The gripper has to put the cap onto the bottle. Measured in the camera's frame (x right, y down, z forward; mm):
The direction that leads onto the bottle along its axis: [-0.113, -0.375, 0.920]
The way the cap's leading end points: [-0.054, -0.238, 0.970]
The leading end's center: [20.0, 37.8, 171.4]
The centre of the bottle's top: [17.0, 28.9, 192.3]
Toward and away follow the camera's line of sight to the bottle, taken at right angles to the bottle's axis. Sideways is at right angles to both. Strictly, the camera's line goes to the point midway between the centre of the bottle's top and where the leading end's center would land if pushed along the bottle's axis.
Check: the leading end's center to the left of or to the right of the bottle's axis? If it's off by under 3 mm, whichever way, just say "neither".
neither

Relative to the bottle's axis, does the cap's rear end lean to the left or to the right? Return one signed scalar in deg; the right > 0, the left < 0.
0

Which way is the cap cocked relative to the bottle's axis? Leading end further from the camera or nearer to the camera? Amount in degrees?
Further, 9°

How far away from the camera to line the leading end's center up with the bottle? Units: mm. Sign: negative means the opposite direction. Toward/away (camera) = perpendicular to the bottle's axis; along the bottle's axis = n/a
-1
